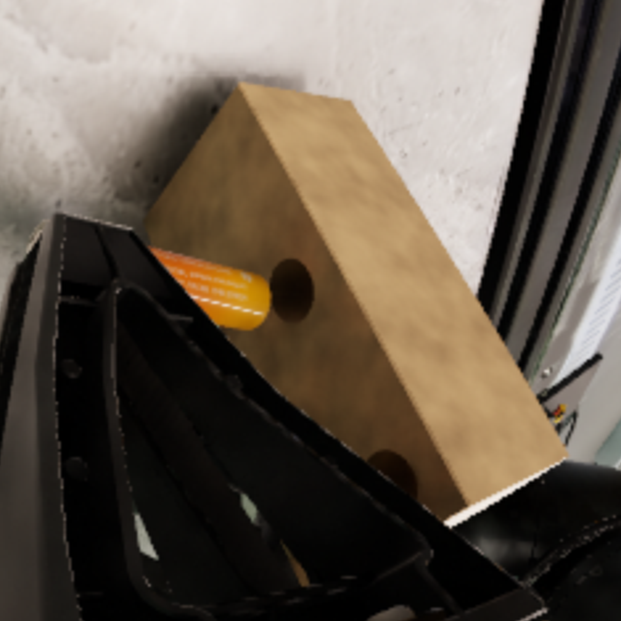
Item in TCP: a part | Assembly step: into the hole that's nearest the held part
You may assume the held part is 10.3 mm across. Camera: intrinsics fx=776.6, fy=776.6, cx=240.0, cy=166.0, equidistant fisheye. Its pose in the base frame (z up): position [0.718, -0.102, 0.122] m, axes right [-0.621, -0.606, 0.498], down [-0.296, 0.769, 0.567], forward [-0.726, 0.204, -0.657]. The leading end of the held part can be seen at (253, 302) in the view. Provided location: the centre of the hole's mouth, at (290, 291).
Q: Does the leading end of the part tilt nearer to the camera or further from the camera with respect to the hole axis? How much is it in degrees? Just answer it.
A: Further, 2°

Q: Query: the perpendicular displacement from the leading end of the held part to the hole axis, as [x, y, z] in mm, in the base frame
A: [1.1, -3.5, 1.5]

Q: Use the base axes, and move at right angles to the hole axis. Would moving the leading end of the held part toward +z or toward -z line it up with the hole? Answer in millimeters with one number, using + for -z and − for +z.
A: -1

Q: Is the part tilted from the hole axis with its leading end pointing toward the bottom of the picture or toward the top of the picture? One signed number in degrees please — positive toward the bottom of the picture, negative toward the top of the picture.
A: 12

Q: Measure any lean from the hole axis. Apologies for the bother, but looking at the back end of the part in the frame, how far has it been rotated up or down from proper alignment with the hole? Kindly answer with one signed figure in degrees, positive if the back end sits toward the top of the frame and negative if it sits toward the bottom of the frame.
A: +12°

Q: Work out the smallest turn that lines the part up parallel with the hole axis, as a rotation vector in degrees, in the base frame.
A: [2, -7, 10]

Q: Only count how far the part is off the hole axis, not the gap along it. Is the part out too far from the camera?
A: Yes

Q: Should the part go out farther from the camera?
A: No

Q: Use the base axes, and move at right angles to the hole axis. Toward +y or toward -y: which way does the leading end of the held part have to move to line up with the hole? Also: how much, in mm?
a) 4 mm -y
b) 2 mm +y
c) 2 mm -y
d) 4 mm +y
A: a

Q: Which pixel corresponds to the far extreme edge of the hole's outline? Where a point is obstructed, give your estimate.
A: (269, 292)

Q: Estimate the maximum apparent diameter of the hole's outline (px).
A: 65 px

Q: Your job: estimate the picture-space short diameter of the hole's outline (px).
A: 44 px

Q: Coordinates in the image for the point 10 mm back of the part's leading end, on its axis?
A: (210, 293)

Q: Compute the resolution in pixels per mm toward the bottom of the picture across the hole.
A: 5.5

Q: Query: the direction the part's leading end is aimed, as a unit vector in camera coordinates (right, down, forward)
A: [0.74, 0.27, 0.61]

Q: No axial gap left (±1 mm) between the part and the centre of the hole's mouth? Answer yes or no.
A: No

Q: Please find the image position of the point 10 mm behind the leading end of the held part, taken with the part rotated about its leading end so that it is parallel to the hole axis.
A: (209, 306)

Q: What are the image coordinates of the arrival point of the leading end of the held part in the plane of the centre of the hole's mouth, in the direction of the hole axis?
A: (278, 300)

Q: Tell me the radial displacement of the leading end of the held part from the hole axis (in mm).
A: 4 mm
